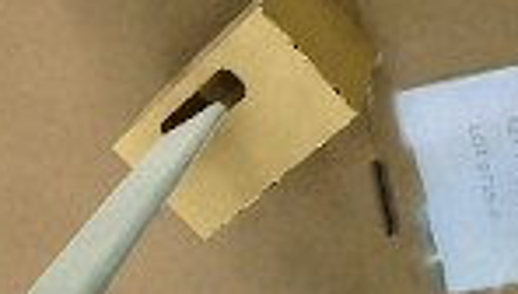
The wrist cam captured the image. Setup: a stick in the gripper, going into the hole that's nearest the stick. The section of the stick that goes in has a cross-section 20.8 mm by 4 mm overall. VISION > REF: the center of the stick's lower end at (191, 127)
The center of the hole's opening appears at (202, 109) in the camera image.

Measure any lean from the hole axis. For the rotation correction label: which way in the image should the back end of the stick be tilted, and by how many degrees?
Left, 4.2°

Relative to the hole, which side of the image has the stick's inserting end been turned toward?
Left

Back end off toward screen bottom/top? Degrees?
Toward screen top, 6.7°

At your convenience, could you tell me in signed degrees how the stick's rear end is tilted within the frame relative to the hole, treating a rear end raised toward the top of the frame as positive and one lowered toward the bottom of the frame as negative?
+6.7°

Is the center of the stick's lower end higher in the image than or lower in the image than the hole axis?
lower

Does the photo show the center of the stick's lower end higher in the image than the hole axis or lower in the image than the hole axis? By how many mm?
lower, 3 mm

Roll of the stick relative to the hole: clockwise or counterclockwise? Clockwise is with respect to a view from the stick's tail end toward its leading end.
clockwise

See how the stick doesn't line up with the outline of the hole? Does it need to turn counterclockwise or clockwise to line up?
counterclockwise
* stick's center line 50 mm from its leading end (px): (145, 188)
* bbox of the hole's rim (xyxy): [161, 68, 245, 149]
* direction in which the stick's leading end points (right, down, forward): [0.17, -0.33, 0.93]
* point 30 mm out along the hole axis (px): (169, 154)
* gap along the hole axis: 4 mm
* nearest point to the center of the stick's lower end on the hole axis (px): (198, 115)
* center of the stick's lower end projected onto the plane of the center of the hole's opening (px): (195, 122)
